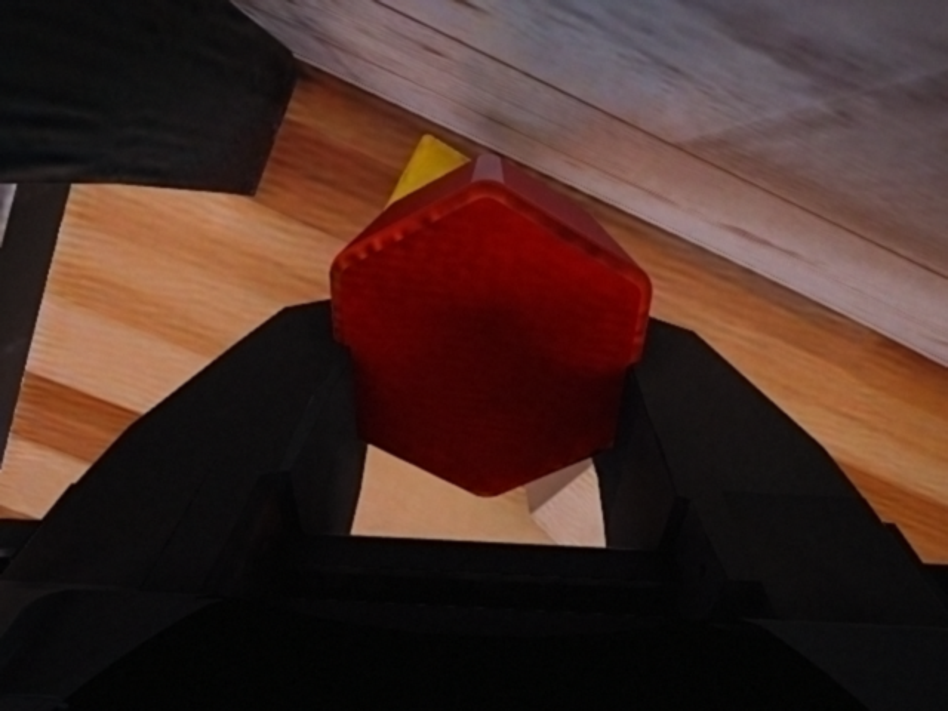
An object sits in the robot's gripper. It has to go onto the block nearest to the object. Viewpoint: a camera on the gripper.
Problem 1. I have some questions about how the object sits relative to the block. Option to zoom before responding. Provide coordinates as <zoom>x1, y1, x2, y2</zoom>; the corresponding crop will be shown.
<zoom>170, 0, 660, 490</zoom>
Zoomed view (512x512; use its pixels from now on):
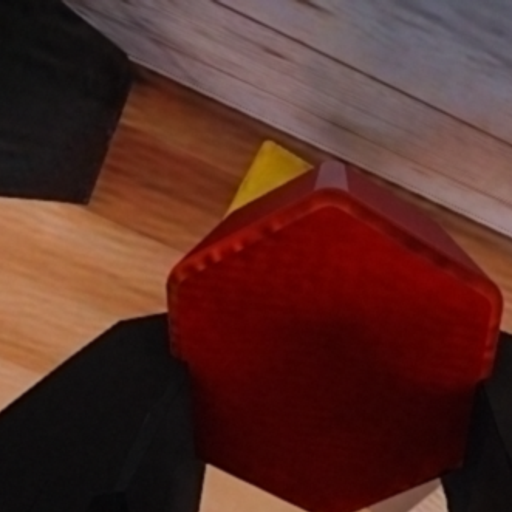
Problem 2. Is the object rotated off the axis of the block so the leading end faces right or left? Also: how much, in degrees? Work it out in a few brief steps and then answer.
Leading end at [331, 284]
30 mm back along its center line: [330, 343]
If it were straight, that would be at [338, 313]
The difference has a component of 7.4 px left
At about 7.58 px/mm, that's 7.4 / 7.58 = 1.0 mm
Its back end leans asin(1.0 / 30) = 2° that way, so its leading end points right
Final answer: 2° right
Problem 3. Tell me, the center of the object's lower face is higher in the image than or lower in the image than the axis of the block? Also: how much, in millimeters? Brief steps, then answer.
Leading end at [331, 284], block at [294, 249]
Gap along the axis ≈ 6.9 mm
Pushed straight on, it lands at [330, 279]
Its miss has a component of 29.7 px down in the image
Scale that way ≈ 5.34 px/mm
Offset = 29.7 / 5.34 = 5.6 mm
Final answer: 5.6 mm lower
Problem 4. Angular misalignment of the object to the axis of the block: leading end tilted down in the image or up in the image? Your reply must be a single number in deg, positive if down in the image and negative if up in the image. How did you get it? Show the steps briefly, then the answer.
Leading end at [331, 284]
30 mm back along its center line: [330, 343]
If it were straight, that would be at [338, 313]
The difference has a component of 30.9 px down in the image
At about 7.45 px/mm, that's 30.9 / 7.45 = 4.1 mm
Its back end leans asin(4.1 / 30) = 8° that way, so its leading end points up in the image
Final answer: -8
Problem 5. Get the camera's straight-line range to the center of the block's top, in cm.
11.4 cm
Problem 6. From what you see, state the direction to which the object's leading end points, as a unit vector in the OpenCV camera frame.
[0.03, -0.40, 0.92]
